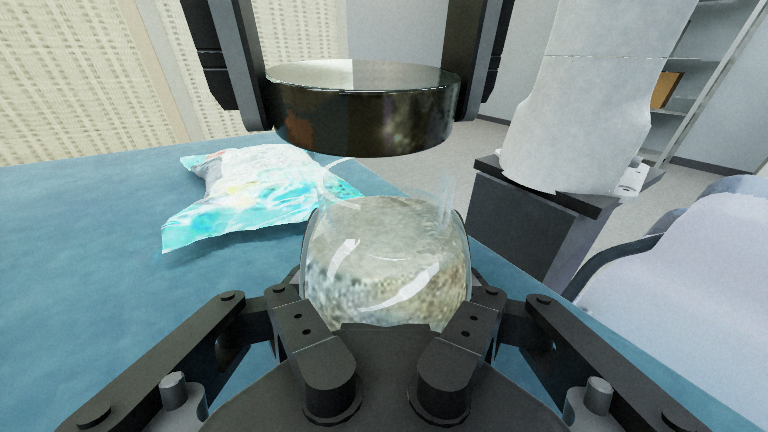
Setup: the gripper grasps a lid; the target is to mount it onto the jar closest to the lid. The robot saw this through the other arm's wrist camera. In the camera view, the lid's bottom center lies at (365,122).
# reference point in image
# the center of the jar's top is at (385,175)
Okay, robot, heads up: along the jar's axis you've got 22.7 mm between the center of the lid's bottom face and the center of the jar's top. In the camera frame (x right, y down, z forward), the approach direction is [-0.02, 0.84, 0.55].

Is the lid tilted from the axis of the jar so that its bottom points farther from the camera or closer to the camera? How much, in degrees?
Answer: 4.5° farther
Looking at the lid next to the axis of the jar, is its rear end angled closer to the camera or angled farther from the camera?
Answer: closer
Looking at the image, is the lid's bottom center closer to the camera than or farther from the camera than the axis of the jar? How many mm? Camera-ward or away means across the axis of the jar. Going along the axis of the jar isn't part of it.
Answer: 1.5 mm closer
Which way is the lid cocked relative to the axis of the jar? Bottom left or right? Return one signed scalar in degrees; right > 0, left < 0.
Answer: -0.9
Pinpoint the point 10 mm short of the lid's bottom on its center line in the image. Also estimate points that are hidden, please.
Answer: (364,94)
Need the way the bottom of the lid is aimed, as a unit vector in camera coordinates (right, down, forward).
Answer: [-0.03, 0.79, 0.61]
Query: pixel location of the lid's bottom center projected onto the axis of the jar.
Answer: (386,121)
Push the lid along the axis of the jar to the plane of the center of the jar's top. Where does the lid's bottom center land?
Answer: (366,177)
